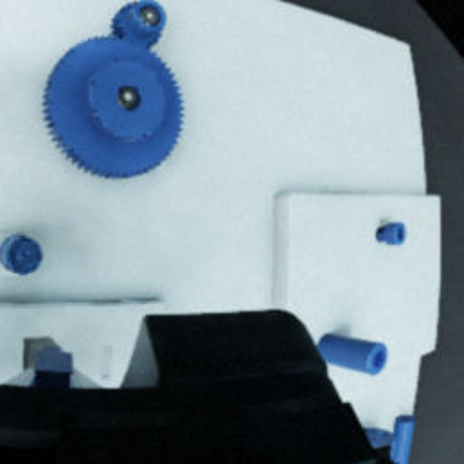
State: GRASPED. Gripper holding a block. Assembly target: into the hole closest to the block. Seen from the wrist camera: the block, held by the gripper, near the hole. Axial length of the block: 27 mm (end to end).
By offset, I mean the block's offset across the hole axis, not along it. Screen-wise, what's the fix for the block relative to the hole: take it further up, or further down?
Take it further down on the screen.
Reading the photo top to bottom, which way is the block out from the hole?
Toward the top
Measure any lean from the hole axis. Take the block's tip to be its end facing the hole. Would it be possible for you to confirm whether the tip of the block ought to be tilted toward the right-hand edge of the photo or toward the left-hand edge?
It ought to be tilted toward the left-hand edge.
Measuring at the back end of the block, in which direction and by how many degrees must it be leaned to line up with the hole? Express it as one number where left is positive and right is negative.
-15°
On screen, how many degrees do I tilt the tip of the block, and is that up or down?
7°, down
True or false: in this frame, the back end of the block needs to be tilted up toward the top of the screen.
True
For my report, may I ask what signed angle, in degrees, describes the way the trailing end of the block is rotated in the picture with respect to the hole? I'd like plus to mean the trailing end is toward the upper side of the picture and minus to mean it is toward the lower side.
-7°
